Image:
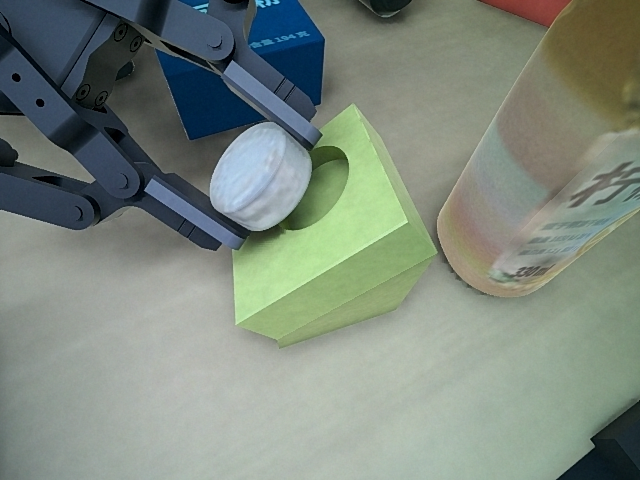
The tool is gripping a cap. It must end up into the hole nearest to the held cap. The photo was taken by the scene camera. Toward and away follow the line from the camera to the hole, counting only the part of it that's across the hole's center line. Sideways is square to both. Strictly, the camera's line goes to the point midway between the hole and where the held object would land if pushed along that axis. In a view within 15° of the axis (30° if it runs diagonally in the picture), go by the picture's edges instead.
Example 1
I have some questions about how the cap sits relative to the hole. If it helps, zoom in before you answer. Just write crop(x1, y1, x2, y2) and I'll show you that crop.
crop(200, 90, 440, 330)
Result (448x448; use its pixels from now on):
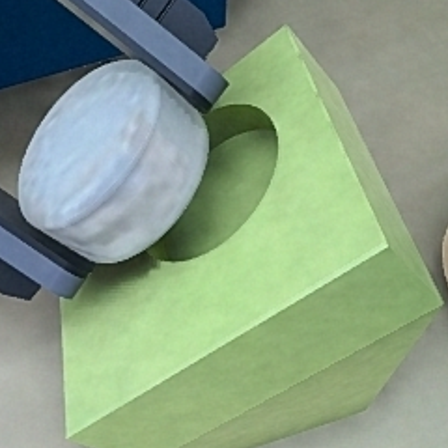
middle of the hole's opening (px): (202, 180)
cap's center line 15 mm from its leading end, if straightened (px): (86, 143)
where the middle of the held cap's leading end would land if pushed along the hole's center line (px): (173, 209)
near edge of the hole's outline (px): (250, 216)
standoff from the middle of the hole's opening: 11.6 mm
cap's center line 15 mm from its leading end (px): (86, 143)

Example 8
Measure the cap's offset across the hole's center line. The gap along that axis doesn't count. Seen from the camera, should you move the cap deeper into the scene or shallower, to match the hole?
Shallower

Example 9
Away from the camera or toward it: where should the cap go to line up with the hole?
Toward it
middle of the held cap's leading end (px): (138, 182)
